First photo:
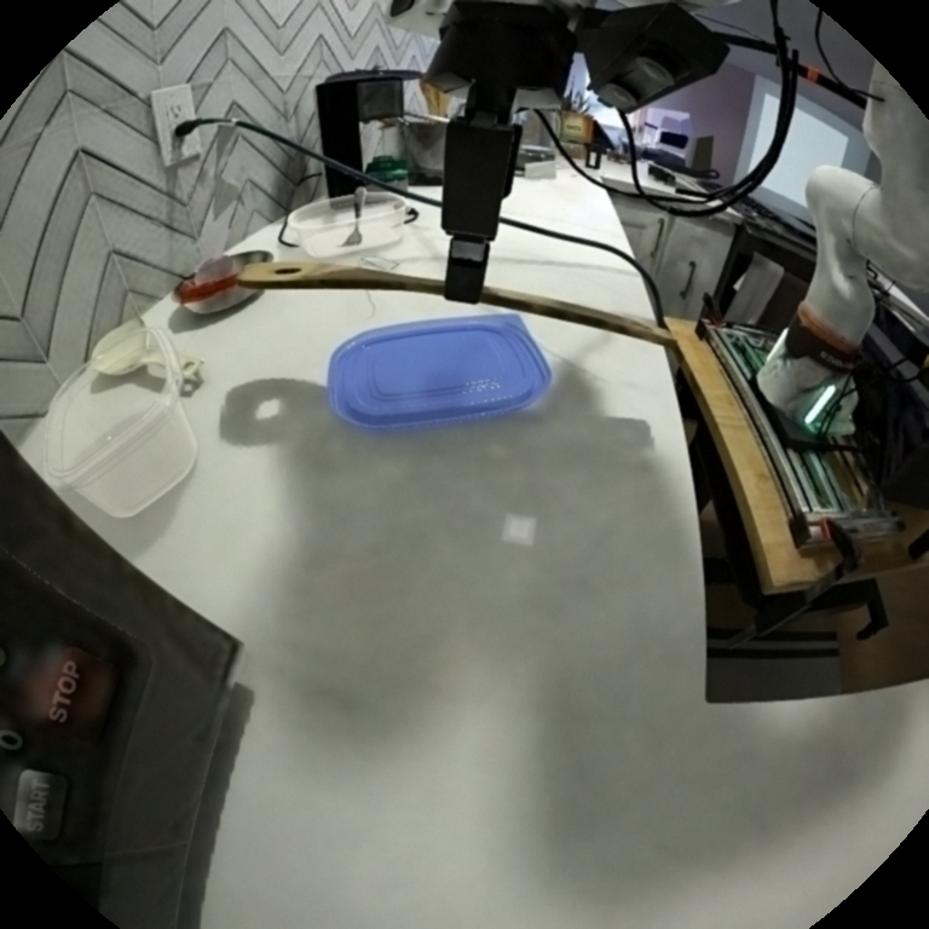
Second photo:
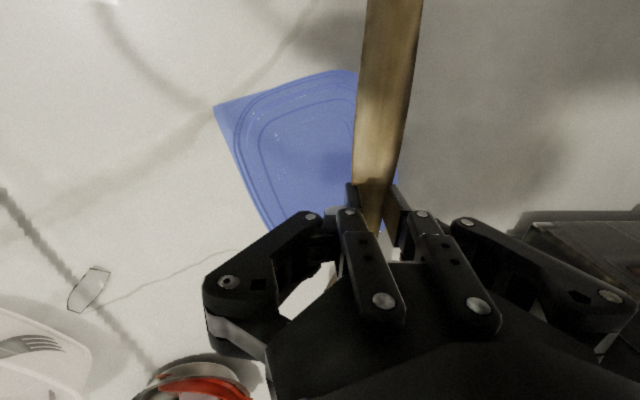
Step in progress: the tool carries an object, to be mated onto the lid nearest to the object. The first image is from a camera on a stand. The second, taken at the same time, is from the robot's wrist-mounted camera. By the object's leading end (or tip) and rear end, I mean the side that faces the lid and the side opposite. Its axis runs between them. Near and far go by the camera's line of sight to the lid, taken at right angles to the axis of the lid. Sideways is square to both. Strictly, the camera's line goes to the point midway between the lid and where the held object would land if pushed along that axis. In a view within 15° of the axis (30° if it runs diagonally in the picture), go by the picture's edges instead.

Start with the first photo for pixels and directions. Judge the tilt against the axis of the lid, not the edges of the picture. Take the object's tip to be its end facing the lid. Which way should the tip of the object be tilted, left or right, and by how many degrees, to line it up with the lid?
Right, 9 degrees

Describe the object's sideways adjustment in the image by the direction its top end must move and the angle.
Left, 9°

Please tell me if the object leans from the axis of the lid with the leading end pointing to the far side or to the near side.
Near side

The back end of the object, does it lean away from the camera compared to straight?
Yes

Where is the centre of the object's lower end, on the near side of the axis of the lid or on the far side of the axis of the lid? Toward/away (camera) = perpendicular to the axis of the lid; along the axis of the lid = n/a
Near side

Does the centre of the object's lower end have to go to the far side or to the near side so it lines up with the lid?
Far side

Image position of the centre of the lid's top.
[436, 361]

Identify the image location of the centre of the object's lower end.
[438, 294]

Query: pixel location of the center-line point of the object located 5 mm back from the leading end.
[439, 286]

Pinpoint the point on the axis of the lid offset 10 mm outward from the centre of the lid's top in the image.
[436, 350]

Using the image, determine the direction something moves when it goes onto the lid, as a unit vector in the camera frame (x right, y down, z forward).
[-0.01, 0.63, 0.78]

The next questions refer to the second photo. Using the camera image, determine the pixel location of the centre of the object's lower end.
[369, 218]

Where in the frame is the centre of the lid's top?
[325, 180]

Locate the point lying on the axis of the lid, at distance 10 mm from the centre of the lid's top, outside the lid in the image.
[328, 186]

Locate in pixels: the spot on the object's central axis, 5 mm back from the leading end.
[371, 222]

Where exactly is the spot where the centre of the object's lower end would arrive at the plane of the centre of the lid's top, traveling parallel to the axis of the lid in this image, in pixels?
[343, 174]

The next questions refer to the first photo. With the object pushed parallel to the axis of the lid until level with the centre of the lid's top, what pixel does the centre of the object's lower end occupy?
[441, 374]

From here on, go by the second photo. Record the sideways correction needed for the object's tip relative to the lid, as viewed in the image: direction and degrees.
Left, 8°

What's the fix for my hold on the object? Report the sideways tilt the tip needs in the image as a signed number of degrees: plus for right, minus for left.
-8°
